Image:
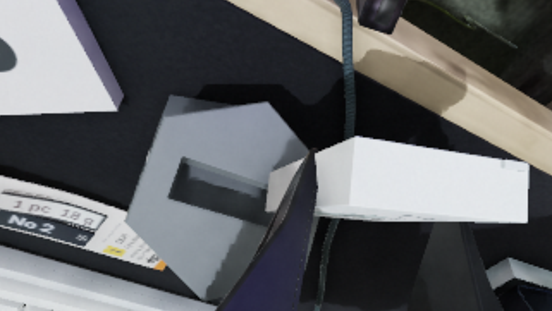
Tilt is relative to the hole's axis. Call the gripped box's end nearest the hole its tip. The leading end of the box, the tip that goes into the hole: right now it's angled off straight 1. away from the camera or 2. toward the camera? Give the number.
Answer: 1
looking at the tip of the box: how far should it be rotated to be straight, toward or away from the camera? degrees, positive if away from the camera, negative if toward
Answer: -4°
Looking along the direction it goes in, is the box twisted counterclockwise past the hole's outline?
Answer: Yes.
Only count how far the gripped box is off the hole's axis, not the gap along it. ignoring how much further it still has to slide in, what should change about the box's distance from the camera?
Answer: make it closer
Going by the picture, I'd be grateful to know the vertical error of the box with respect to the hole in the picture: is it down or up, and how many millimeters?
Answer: Down, 4.1 mm
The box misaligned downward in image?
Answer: Yes
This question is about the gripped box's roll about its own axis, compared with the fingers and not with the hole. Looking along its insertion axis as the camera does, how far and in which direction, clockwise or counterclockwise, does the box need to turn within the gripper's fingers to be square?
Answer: It needs to turn 12° clockwise in the fingers.
